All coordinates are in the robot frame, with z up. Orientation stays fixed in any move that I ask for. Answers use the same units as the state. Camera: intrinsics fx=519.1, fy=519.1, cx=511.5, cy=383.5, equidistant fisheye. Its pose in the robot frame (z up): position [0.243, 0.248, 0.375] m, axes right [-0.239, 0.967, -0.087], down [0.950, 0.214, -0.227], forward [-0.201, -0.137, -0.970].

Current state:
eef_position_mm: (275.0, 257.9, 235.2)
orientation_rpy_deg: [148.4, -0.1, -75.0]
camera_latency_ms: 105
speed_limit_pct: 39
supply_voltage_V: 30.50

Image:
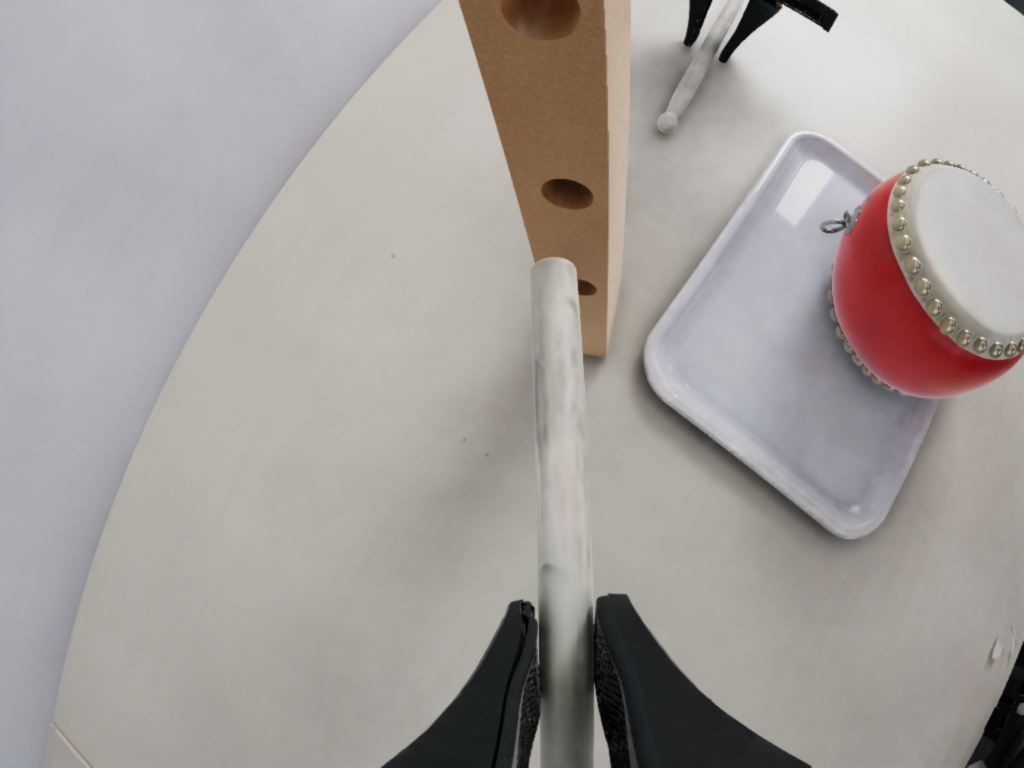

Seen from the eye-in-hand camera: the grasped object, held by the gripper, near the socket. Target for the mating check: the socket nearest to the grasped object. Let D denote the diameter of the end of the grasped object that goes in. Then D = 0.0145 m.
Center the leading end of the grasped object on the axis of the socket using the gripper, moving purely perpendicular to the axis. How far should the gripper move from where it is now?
(0.0, 0.3, 9.1)
